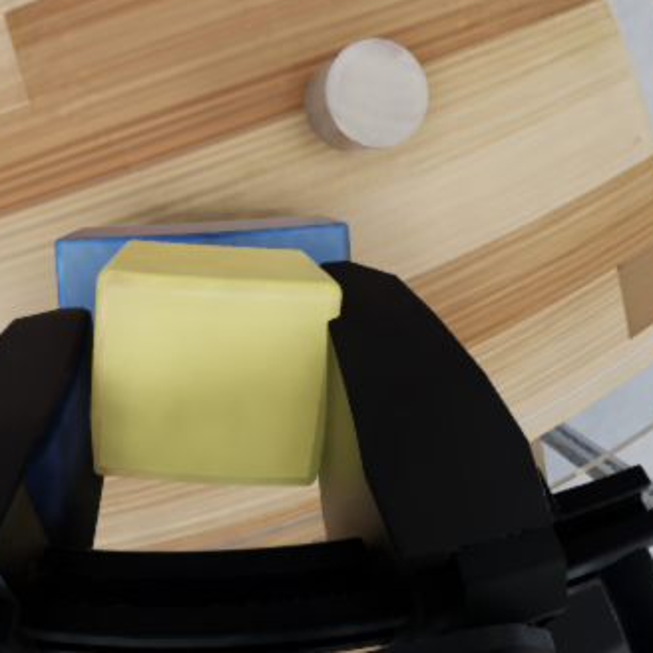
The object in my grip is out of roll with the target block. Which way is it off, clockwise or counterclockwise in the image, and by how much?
Clockwise, by 7°.

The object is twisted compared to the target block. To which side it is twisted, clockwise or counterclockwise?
Clockwise

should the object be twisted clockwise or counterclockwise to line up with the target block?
counterclockwise

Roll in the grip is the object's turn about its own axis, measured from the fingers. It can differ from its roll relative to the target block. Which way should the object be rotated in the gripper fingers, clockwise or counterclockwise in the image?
Counterclockwise
